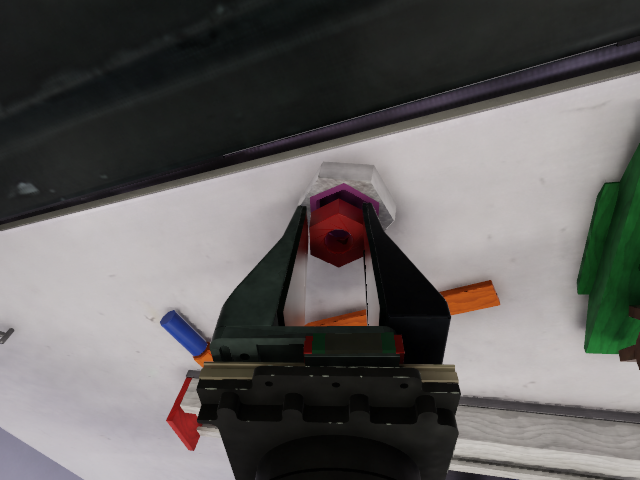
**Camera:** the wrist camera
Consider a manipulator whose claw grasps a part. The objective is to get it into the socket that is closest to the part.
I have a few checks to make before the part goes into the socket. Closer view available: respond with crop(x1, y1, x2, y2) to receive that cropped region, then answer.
crop(260, 150, 370, 260)
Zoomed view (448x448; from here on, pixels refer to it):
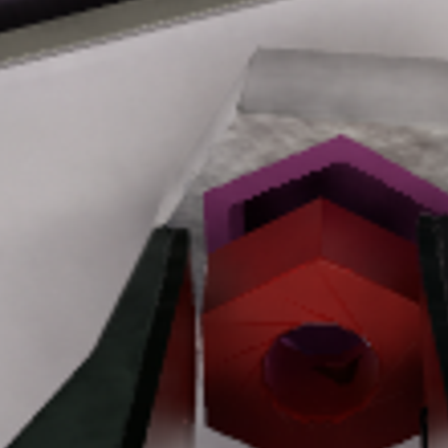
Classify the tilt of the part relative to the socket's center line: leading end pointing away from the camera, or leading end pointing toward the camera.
Away
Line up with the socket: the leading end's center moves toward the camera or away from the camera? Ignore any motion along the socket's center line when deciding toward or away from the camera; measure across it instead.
Toward
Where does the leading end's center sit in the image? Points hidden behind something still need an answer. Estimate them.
x=321, y=309
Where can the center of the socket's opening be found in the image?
x=342, y=269
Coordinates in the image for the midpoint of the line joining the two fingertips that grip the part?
x=320, y=318
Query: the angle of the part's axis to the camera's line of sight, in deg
33°
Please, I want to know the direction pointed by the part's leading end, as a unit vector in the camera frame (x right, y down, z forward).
[0.04, -0.57, 0.82]
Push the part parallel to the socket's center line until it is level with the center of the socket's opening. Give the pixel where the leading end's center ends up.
x=327, y=282
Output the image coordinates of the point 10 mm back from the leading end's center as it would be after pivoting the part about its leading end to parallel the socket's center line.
x=308, y=360
